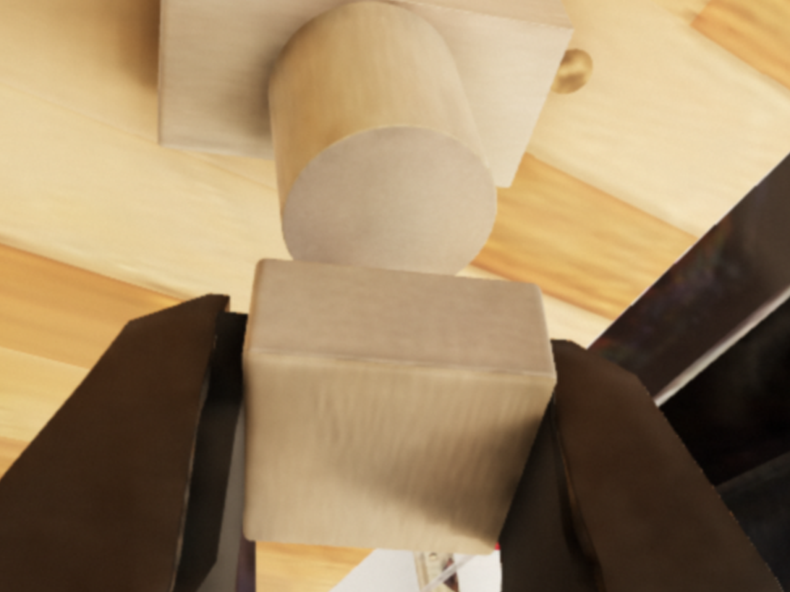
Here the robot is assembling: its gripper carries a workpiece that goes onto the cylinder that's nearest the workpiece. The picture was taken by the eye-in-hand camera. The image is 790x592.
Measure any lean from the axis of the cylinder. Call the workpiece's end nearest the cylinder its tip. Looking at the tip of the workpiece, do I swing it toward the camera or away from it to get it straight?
Toward

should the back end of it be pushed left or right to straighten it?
right

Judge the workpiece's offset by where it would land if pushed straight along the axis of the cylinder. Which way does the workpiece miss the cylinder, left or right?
left

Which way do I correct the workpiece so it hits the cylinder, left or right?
right

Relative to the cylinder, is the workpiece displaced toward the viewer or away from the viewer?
Toward the viewer
